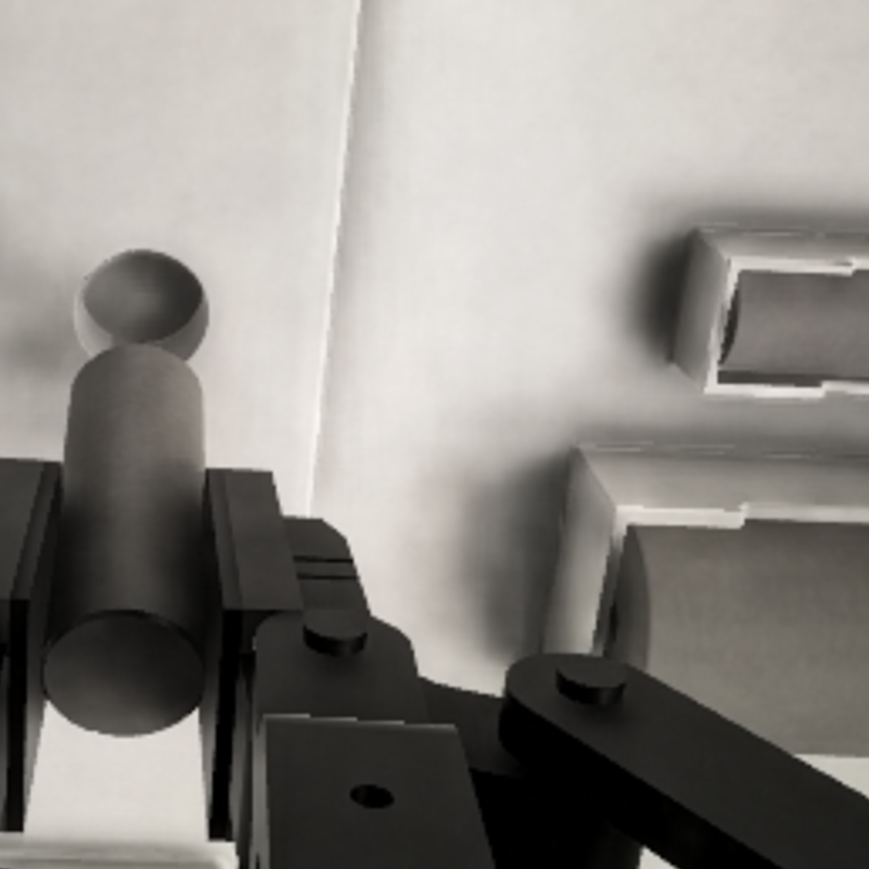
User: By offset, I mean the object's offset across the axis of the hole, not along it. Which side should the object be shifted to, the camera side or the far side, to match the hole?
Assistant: The camera side, 6 mm.
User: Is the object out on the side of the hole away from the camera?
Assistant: Yes
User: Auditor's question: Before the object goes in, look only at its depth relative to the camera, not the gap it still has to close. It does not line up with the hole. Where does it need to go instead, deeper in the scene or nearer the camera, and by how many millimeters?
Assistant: Nearer the camera, 6 mm
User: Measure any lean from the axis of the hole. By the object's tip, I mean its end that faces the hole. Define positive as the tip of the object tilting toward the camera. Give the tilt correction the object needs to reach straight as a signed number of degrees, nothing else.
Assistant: -11
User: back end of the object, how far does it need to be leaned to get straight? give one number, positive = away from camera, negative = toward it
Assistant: -11°
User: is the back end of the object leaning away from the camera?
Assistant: yes
